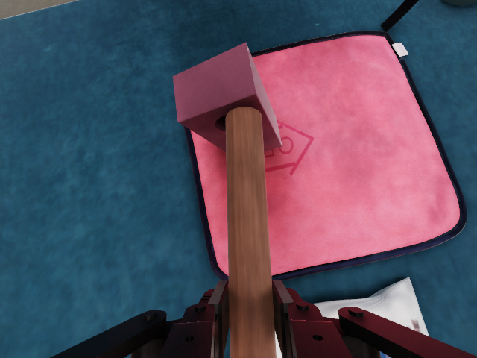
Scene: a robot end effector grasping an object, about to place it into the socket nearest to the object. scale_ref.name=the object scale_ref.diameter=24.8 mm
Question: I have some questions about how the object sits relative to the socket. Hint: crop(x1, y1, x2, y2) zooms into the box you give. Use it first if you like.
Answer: crop(120, 30, 320, 230)
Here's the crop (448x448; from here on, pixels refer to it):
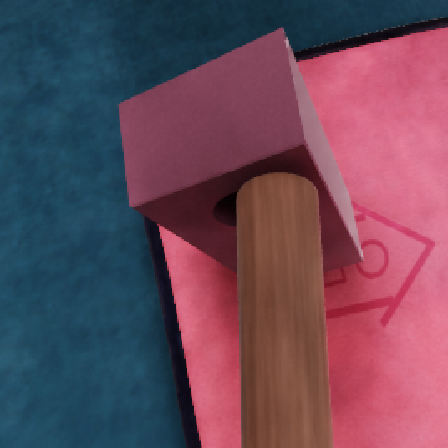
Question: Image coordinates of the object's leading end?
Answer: (276, 191)
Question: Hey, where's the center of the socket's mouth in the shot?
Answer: (251, 208)
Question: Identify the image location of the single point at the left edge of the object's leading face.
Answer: (238, 194)
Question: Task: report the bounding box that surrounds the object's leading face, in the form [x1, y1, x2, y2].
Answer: [237, 169, 316, 210]
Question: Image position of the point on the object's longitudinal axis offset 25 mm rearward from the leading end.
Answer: (280, 268)
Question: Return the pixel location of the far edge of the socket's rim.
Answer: (255, 225)
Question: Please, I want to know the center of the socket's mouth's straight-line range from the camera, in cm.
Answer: 15.3 cm
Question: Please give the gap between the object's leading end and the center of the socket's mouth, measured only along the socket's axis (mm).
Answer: 2 mm
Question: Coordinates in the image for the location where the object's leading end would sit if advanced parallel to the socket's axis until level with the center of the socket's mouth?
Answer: (275, 184)
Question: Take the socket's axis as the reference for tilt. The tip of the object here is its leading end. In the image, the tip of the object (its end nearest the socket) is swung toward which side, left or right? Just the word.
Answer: right
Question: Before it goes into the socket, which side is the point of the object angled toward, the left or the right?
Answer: It's angled toward the right.
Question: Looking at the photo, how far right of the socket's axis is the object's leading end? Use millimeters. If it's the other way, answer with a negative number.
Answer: +9
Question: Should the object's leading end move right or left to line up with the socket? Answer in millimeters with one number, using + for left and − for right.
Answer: +9
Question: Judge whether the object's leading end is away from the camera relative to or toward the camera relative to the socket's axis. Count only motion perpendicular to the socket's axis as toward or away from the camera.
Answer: Toward
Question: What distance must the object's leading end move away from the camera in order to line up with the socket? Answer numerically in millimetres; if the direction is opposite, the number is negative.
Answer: +12
